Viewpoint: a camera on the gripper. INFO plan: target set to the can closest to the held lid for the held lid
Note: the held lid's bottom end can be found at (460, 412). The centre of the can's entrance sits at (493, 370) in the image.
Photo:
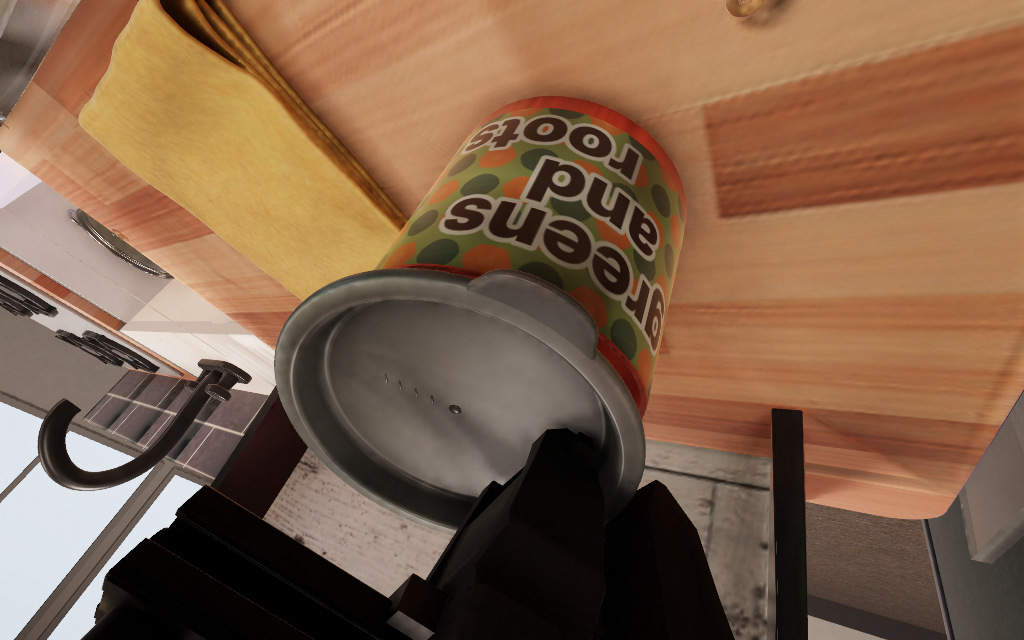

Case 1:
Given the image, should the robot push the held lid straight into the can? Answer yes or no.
No. Tilt the held lid's tail end 21 degrees away from the camera, pivoting on its leading end. Shift the held lid 2.6 mm right and 5.3 mm away from the camera. Then guide it straight in.
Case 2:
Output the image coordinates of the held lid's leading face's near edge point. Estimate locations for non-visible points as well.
(506, 300)
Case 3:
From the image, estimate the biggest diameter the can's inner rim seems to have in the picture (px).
298 px
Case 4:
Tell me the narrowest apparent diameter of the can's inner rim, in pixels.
128 px
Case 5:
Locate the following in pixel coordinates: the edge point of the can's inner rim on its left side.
(361, 310)
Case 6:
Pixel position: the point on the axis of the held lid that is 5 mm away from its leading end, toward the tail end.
(451, 433)
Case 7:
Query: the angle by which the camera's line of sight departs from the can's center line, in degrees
66 degrees
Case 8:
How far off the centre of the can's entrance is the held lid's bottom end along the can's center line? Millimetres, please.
13.0 mm
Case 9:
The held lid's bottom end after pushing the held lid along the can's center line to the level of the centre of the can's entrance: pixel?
(486, 355)
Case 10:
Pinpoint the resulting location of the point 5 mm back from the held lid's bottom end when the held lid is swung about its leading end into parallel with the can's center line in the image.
(449, 437)
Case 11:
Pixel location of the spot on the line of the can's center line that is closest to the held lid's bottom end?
(469, 425)
